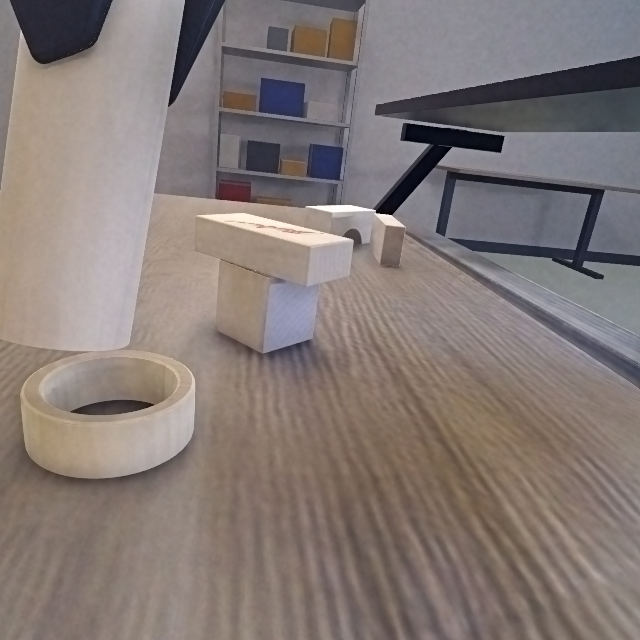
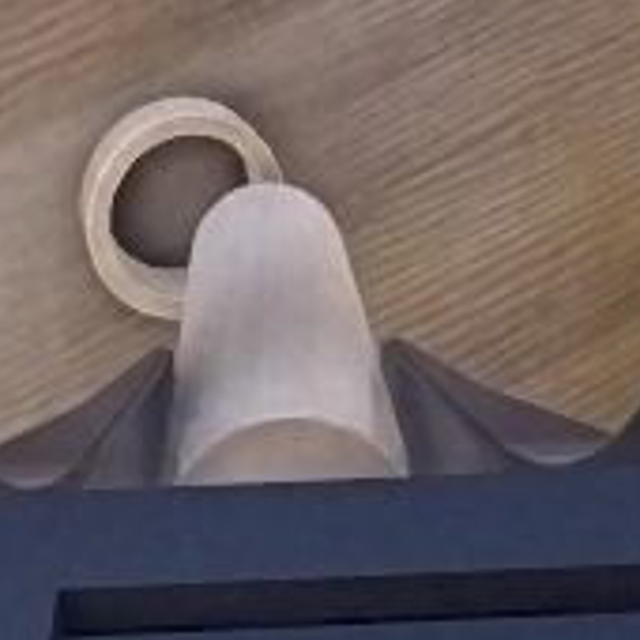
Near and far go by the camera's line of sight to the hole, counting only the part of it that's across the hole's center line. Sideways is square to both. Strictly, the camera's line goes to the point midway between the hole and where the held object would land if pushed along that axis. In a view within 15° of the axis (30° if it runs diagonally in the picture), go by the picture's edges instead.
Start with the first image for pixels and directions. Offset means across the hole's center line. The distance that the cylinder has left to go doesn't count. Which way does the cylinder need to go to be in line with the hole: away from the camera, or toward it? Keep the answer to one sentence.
It needs to go away from the camera.

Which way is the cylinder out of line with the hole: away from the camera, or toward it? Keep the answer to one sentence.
It is out of line toward the camera.

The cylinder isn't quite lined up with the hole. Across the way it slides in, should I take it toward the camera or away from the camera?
away

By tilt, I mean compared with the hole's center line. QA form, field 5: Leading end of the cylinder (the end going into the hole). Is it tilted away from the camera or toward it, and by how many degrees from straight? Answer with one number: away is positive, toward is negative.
-10°

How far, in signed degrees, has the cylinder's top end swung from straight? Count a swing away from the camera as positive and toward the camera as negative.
+10°

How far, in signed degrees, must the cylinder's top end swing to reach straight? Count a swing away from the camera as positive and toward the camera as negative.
-10°

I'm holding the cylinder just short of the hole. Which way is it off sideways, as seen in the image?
Left.

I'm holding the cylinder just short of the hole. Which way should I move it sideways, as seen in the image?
Right.

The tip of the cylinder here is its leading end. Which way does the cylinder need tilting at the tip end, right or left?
Right

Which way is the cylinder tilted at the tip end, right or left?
Left

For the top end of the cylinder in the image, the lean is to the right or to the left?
right
